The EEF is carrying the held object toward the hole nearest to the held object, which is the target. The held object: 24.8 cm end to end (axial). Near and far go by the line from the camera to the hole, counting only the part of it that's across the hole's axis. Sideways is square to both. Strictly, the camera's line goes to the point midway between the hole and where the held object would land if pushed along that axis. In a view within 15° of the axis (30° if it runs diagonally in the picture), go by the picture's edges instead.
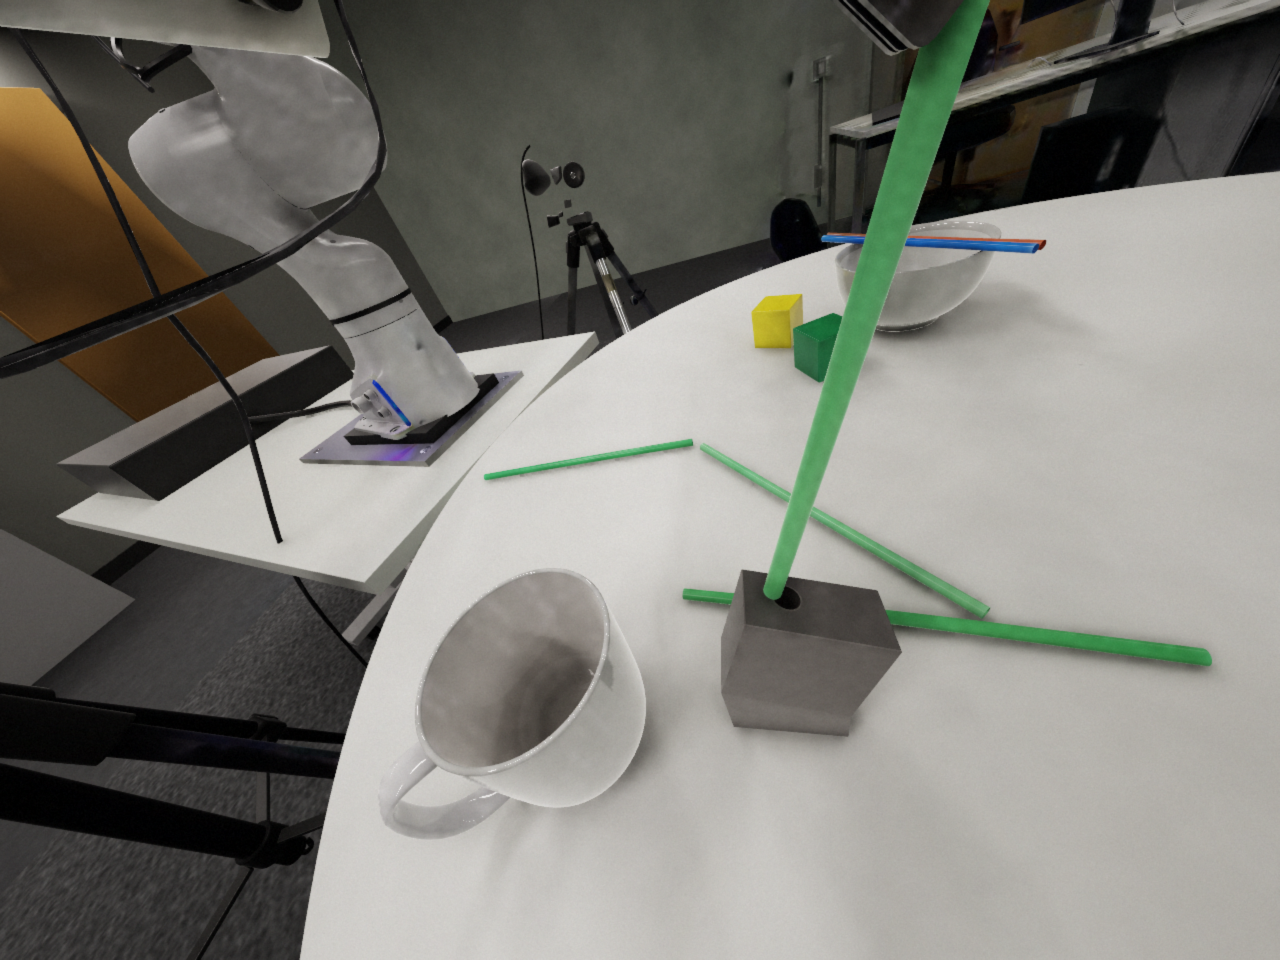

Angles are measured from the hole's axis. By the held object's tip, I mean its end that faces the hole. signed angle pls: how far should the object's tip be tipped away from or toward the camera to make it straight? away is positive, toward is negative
-8°

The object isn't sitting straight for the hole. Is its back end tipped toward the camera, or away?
Toward

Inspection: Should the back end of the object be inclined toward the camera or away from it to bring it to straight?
The back end should be inclined 8° away from the camera.

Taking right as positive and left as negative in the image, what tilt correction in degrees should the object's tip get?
-2°

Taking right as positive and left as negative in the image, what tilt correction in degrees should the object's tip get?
-2°

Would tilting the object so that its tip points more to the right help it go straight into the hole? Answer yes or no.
no

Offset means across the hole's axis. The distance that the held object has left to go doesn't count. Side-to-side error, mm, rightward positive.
-5.8 mm

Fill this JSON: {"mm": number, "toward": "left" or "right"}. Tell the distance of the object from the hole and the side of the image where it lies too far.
{"mm": 5.8, "toward": "left"}

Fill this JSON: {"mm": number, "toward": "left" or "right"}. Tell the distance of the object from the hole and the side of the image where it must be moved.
{"mm": 5.8, "toward": "right"}
